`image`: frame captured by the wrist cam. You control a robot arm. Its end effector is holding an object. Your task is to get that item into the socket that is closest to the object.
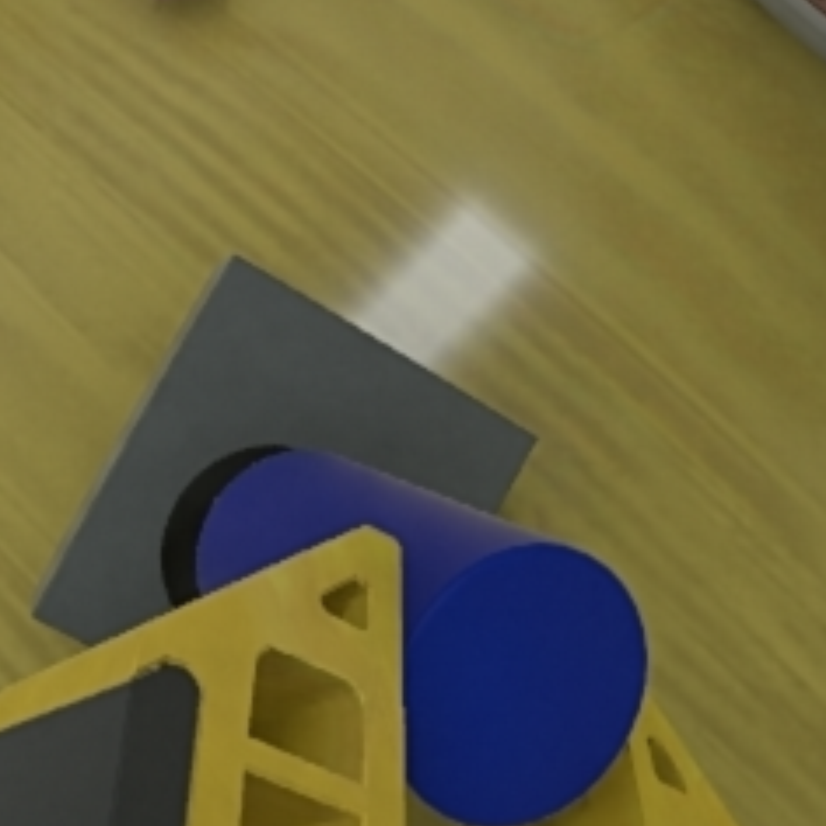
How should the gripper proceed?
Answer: Swing the object's rear end 11 degrees left and 7 degrees up in the image, pivoting on its leading end. Shift the object 1.1 mm left and 1.6 mm down in the image. Then slide it straight in.
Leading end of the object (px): (297, 556)
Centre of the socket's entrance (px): (272, 557)
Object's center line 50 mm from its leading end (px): (487, 668)
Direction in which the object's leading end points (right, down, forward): [-0.44, -0.26, 0.86]
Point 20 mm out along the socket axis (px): (297, 574)
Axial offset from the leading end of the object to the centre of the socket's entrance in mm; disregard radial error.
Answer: Hard to tell when looking along the axis: probably 0 to 16 mm. A side view would help.
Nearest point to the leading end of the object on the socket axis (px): (289, 568)
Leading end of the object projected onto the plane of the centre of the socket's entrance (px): (279, 545)
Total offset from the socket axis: 2.0 mm
